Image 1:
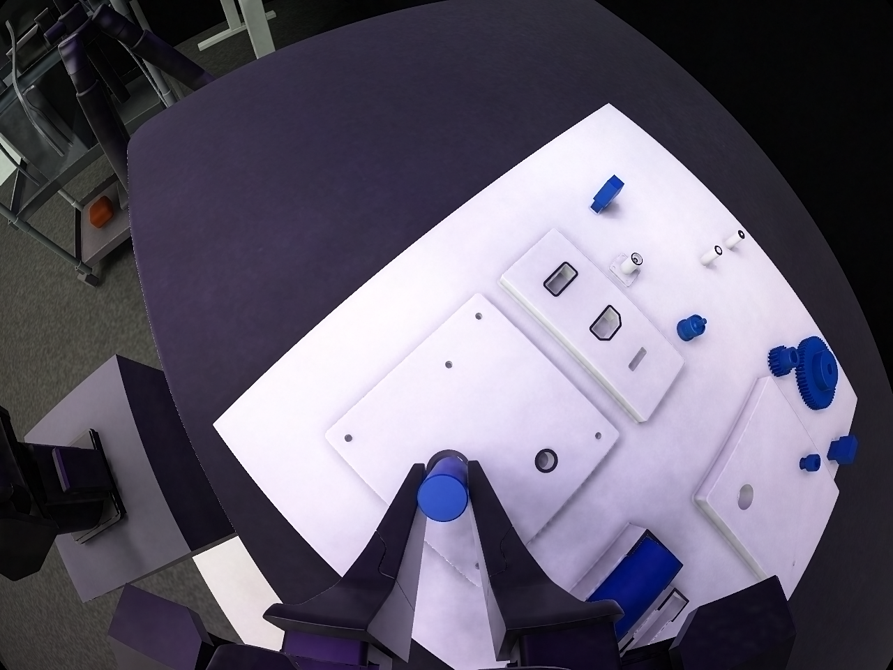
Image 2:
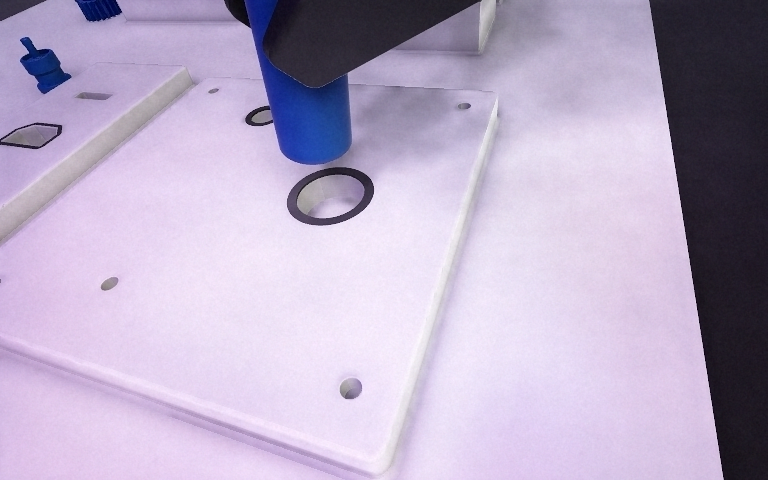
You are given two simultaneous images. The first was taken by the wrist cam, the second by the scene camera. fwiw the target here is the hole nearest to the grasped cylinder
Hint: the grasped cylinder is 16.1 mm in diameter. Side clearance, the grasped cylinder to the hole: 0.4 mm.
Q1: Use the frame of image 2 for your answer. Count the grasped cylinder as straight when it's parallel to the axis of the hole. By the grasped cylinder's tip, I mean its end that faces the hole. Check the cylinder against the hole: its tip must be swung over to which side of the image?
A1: Right

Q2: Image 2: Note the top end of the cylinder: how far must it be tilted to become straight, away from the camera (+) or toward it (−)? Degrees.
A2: 7°

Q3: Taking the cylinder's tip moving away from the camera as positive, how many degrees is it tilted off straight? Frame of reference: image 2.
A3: 7°

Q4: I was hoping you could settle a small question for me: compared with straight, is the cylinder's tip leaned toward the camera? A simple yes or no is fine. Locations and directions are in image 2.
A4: No
